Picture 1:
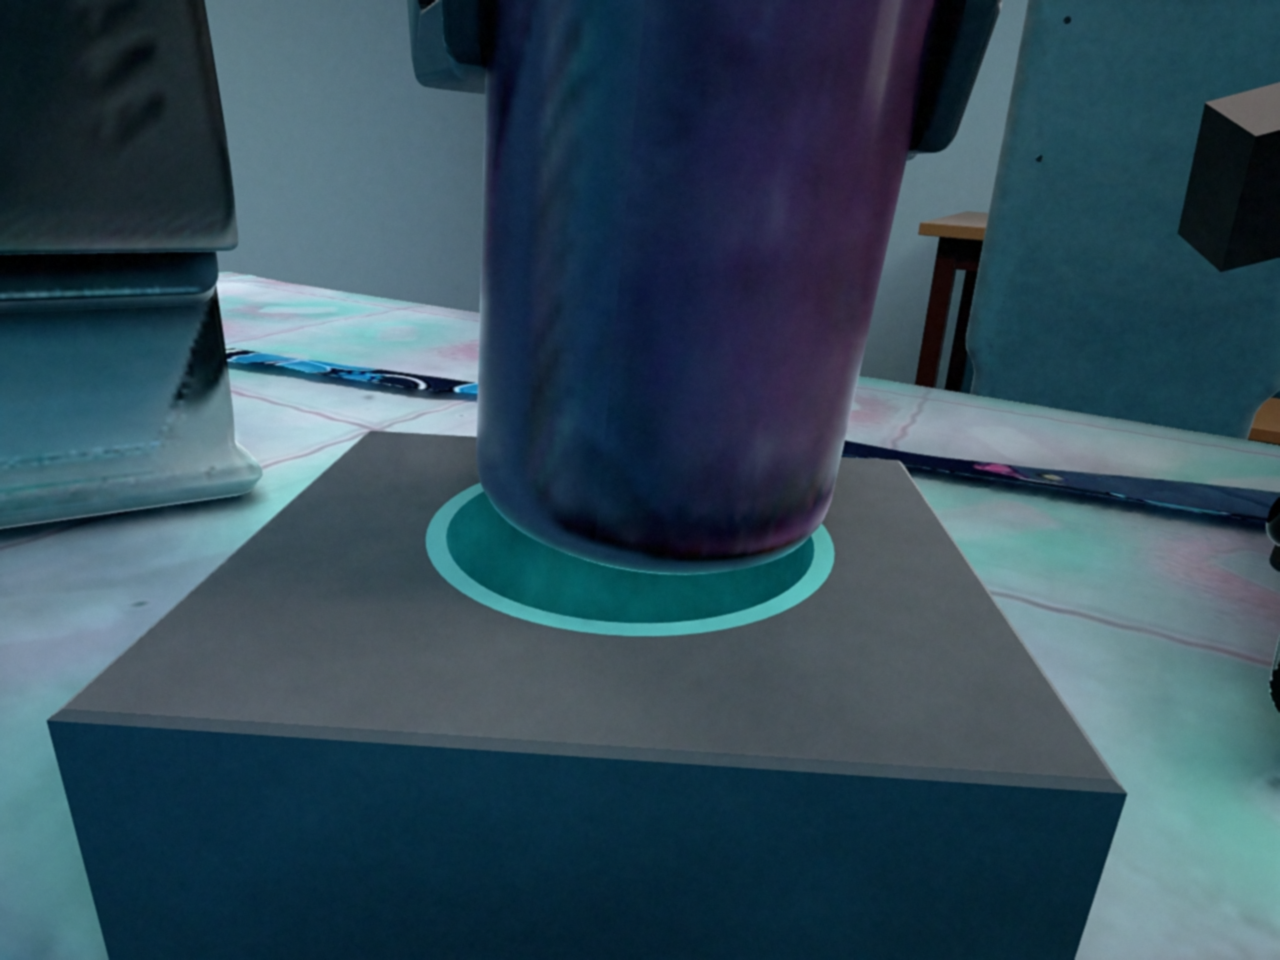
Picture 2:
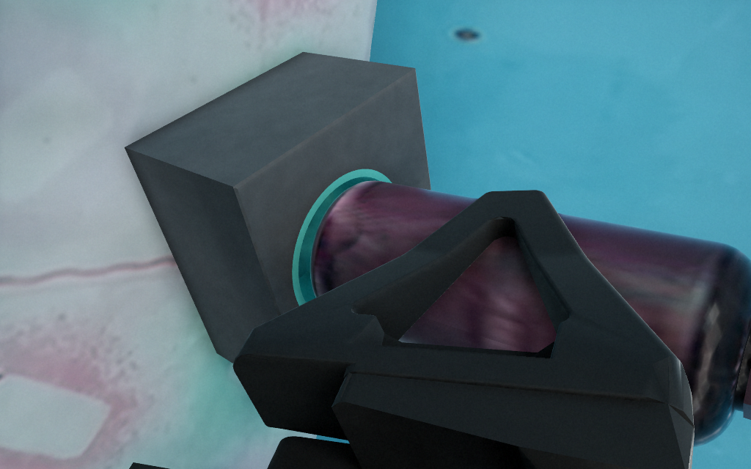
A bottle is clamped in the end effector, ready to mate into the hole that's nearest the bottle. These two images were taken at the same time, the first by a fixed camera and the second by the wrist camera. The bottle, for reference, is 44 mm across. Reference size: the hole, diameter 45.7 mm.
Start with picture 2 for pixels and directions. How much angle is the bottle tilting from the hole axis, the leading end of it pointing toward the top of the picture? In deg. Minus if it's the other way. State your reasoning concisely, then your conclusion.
Leading end at (354, 250)
50 mm back along its center line: (503, 290)
If it were straight, that would be at (499, 306)
The difference has a component of 16.1 px toward the top of the picture
At about 3.9 px/mm, that's 16.1 / 3.9 = 4.1 mm
Its back end leans asin(4.1 / 50) = 5° that way, so its leading end points toward the bottom of the picture
Answer: -5
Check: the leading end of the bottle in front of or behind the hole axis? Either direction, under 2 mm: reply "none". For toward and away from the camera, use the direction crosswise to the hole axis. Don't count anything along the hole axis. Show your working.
Picture 2: leading end at (354, 250), hole at (352, 248)
Picture 1: leading end at (650, 498), hole at (631, 528)
Let g be the gap along the axis, d the offset away from picture 2's camera, and s the offset downward in picture 2
s ≈ 0.2 mm
In picture 2 it looks 0.8 mm out along the axis: 0.79 g + 0.61 d = 0.8
In picture 1 it looks 4.0 mm out along the axis: 0.91 g - 0.27 d + 0.33 s = 4.0
Solving: g = 3.4 mm, d = -3.1 mm
Answer: In front
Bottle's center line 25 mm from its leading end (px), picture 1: (674, 303)
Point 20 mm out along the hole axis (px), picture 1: (637, 374)
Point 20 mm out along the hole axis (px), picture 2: (403, 268)
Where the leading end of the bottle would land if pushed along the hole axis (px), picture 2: (346, 247)
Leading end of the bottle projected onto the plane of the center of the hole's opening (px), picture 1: (649, 522)
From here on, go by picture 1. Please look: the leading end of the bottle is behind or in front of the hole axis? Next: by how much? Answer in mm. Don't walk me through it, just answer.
2.2 mm behind
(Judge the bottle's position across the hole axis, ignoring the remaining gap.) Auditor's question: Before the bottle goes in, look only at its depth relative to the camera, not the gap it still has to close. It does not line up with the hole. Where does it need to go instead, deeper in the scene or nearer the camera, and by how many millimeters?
Nearer the camera, 2.2 mm
